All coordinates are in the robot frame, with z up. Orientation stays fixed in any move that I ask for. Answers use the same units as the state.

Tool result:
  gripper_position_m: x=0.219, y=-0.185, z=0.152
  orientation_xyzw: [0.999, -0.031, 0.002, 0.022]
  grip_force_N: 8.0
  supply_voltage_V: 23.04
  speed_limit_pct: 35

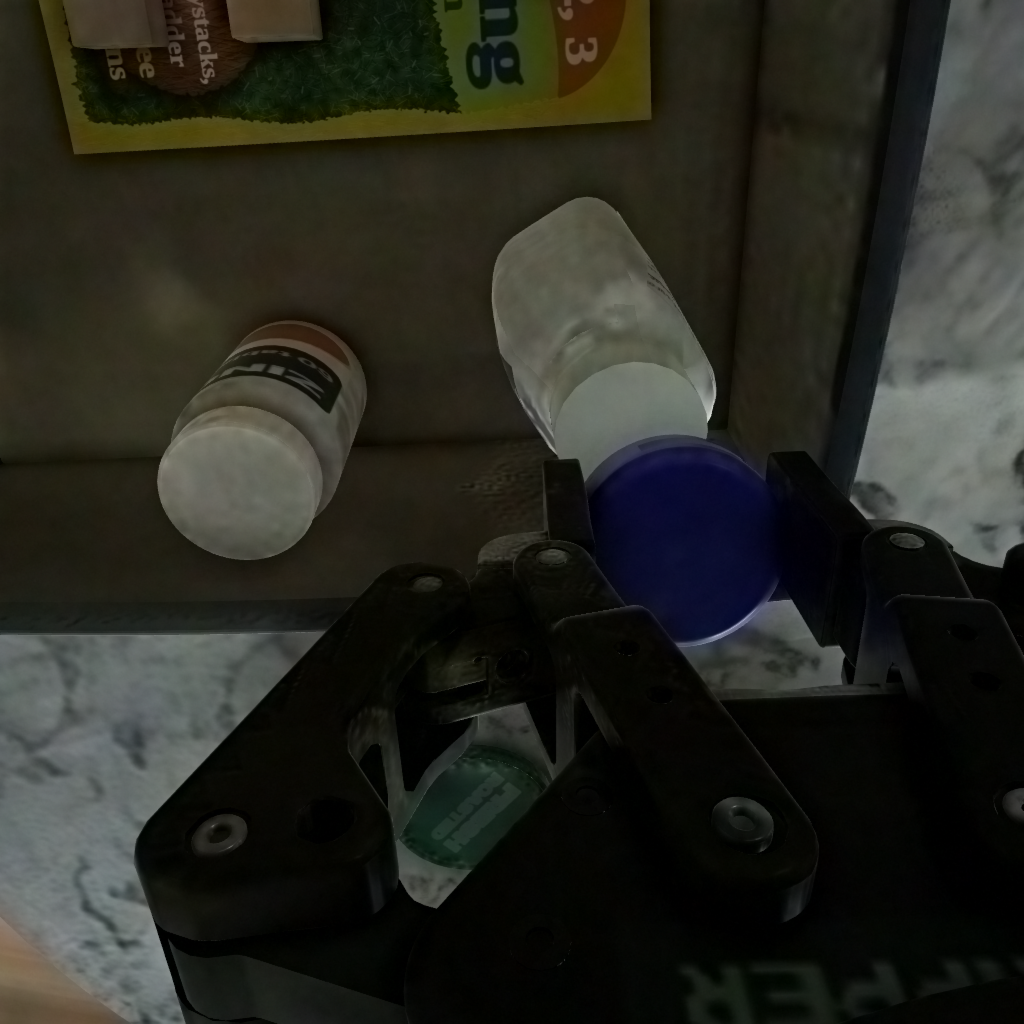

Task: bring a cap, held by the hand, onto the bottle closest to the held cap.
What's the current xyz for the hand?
x=0.219, y=-0.185, z=0.152
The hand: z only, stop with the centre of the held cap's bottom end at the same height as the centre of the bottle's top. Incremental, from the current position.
x=0.000, y=0.000, z=-0.035
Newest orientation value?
[0.999, -0.031, 0.002, 0.022]
